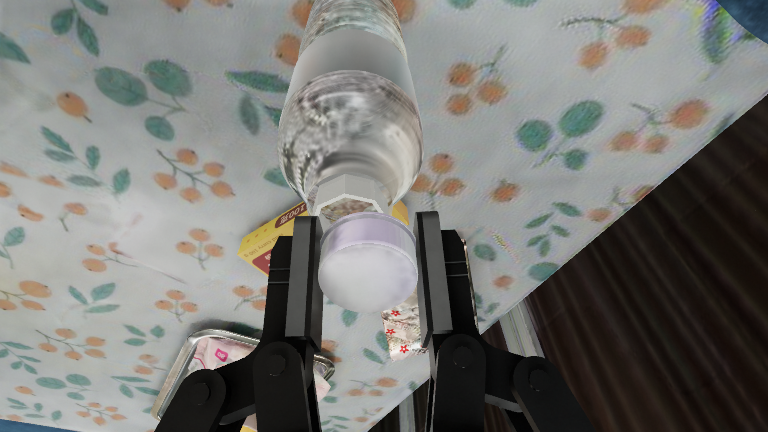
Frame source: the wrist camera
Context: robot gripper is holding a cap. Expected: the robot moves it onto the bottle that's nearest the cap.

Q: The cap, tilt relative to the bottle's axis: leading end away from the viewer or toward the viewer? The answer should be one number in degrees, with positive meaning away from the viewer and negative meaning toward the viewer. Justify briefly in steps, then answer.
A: Leading end at [368, 250]
10 mm back along its center line: [368, 272]
If it were straight, that would be at [369, 273]
The difference has a component of 1.3 px toward the viewer
At about 2.23 px/mm, that's 1.3 / 2.23 = 0.6 mm
Its rear end leans asin(0.6 / 10) = 3° that way, so its leading end points away from the viewer
So: 3
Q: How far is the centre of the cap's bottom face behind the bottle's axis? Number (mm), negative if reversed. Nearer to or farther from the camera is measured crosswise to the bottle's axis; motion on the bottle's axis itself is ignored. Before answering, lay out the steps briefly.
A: Leading end at [368, 250], bottle at [349, 224]
Gap along the axis ≈ 8.6 mm
Pushed straight on, it lands at [368, 232]
Its miss has a component of 7.6 px away from the viewer
Scale that way ≈ 2.23 px/mm
Offset = 7.6 / 2.23 = 3.4 mm
So: 3.4
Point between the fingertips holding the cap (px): [368, 243]
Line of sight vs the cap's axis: 42°
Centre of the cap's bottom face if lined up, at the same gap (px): [349, 242]
